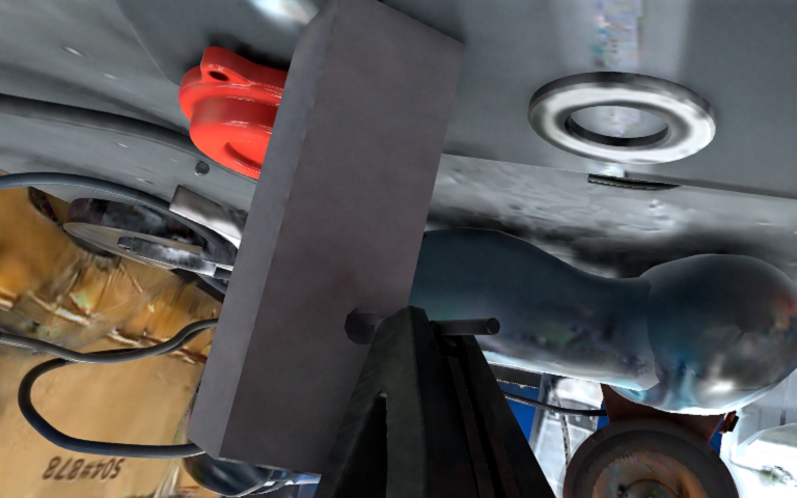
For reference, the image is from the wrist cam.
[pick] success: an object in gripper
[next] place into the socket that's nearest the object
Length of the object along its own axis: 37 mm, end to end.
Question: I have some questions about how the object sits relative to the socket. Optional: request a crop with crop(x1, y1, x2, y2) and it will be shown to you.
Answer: crop(280, 240, 470, 430)
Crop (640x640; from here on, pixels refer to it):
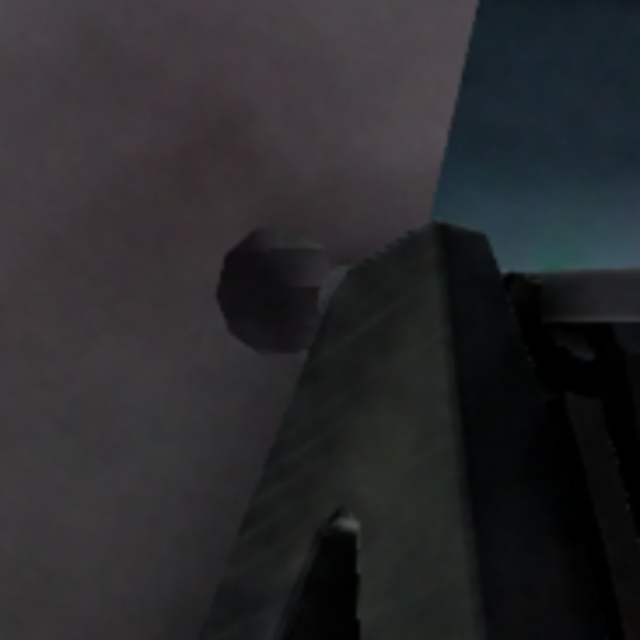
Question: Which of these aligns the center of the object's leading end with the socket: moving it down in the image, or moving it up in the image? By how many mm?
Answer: 0.5 mm up
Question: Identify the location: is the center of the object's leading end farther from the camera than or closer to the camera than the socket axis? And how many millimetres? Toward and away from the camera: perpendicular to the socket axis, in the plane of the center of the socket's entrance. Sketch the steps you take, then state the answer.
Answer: Leading end at (347, 301), socket at (277, 290)
Gap along the axis ≈ 1.1 mm
Pushed straight in, it lands at (339, 301)
Its miss has a component of 62.0 px farther from the camera
Scale that way ≈ 15.8 px/mm
Offset = 62.0 / 15.8 = 3.9 mm
Final answer: 3.9 mm farther
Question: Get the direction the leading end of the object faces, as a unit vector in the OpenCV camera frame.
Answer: [-0.46, 0.11, 0.88]
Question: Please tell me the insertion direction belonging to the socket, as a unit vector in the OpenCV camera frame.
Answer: [-0.46, 0.09, 0.89]
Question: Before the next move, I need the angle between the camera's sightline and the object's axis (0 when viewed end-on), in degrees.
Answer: 26
